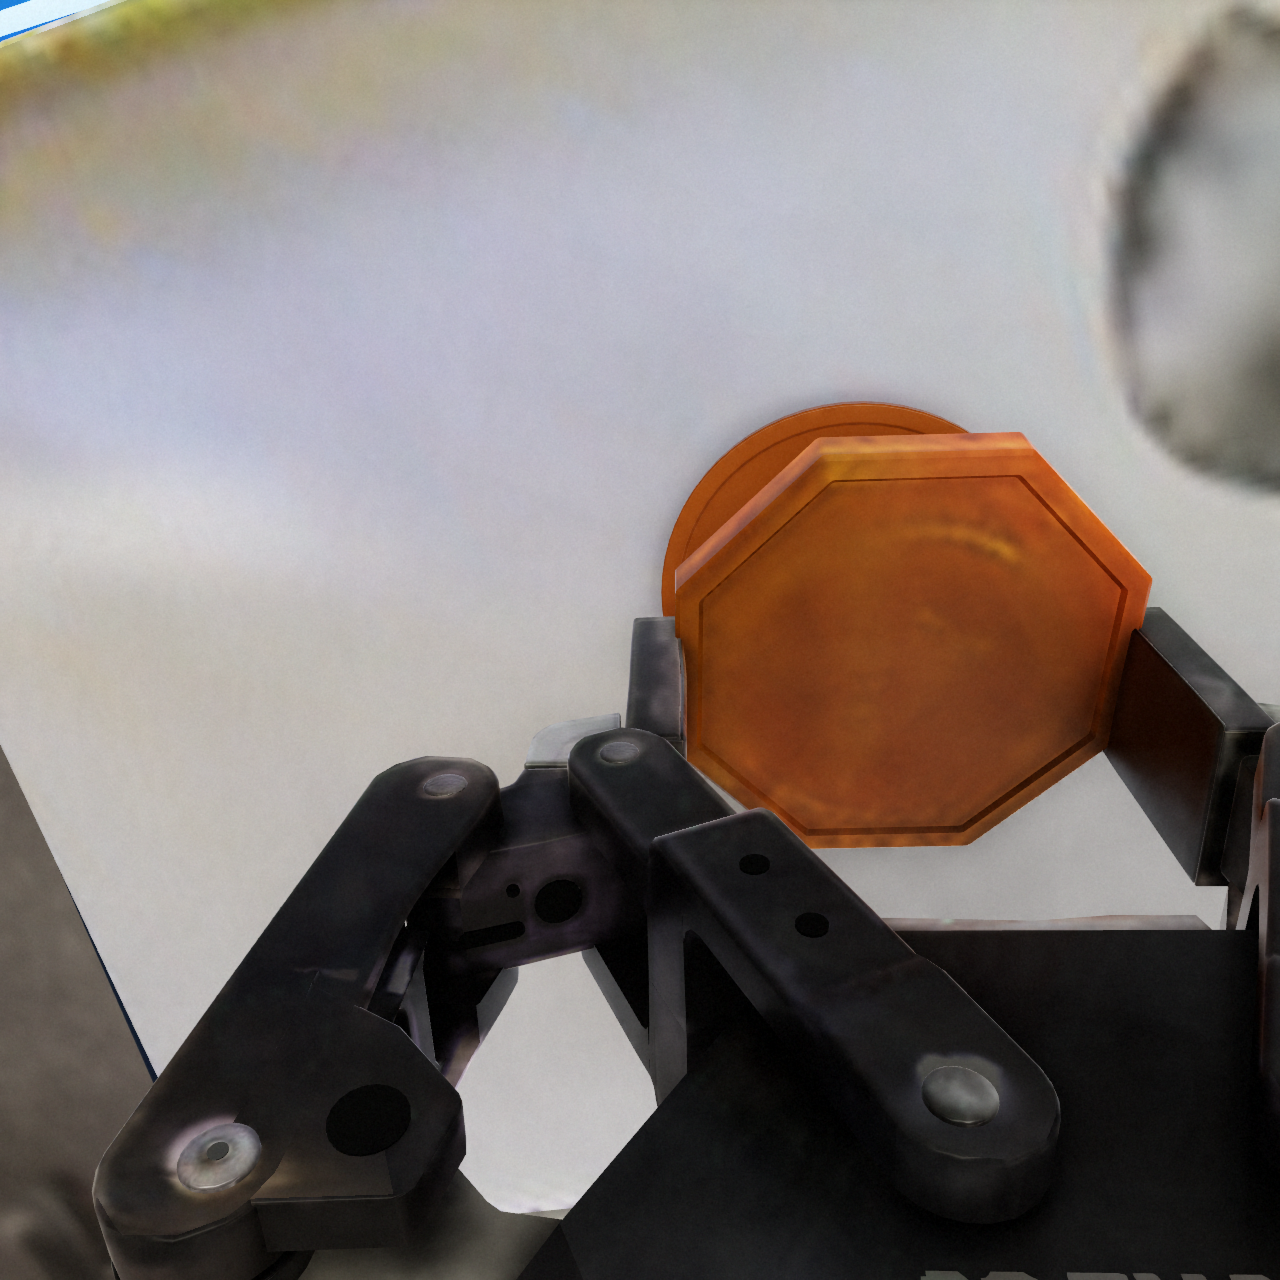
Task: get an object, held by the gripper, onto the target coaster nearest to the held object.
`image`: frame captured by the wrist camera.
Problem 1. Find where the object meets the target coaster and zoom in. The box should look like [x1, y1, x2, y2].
[470, 160, 1260, 950]
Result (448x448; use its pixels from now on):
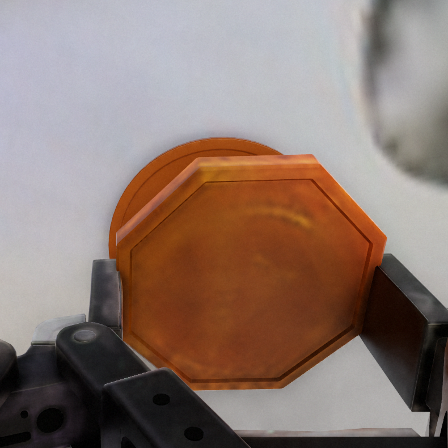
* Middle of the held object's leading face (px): [240, 274]
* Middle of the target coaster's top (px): [217, 249]
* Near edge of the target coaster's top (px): [200, 139]
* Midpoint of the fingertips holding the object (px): [235, 284]
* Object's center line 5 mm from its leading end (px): [244, 285]
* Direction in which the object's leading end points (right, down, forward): [0.02, -0.51, 0.86]
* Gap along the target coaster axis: 33.2 mm
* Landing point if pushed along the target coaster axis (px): [233, 237]
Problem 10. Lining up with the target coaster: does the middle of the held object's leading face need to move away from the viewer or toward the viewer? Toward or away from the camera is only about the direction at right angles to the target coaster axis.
Away
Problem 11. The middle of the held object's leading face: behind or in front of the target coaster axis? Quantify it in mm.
In front, 3.1 mm
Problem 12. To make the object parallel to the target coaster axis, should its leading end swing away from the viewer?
Yes
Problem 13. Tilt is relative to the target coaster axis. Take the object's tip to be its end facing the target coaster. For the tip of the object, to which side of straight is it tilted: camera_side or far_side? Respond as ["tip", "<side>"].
["tip", "camera_side"]
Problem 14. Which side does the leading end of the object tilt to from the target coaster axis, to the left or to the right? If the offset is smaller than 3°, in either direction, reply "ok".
Left
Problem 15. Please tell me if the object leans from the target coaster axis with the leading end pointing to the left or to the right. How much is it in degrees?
Left, 4°
